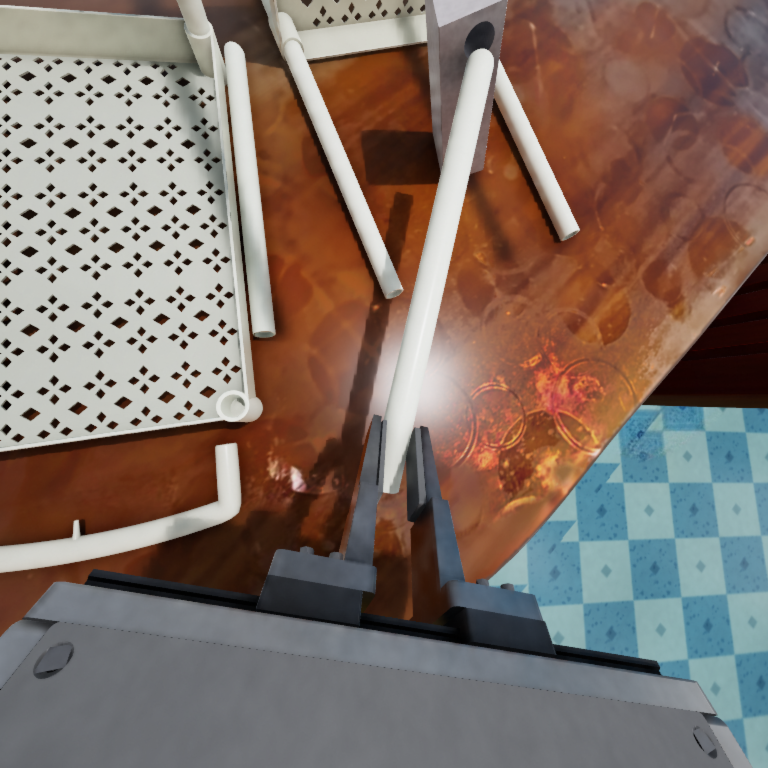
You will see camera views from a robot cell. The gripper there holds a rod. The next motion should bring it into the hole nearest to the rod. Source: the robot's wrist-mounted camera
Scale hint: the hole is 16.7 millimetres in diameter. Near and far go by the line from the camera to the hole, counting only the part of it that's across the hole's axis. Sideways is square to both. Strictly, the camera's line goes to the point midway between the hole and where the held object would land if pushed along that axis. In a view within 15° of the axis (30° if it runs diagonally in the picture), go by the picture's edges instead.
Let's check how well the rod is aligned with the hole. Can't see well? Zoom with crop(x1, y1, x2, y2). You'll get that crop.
crop(400, 0, 560, 160)
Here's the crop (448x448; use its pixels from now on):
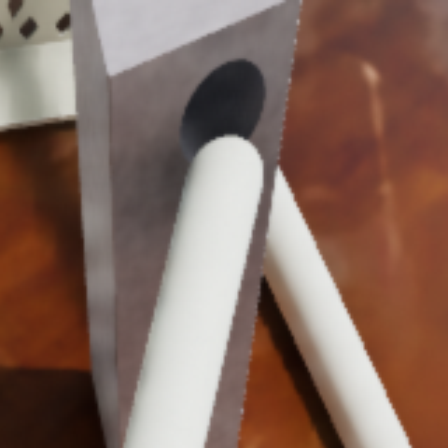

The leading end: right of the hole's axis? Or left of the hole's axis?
left

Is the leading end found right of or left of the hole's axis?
left

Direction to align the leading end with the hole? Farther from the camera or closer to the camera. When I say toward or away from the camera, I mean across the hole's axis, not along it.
closer

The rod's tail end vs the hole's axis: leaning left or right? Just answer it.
left
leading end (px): (223, 182)
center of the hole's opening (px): (221, 116)
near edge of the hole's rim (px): (211, 71)
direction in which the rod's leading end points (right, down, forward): [0.23, -0.97, 0.09]
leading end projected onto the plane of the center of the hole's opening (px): (214, 144)
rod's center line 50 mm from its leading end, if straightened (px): (273, 396)
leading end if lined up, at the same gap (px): (231, 155)
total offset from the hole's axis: 4.6 mm
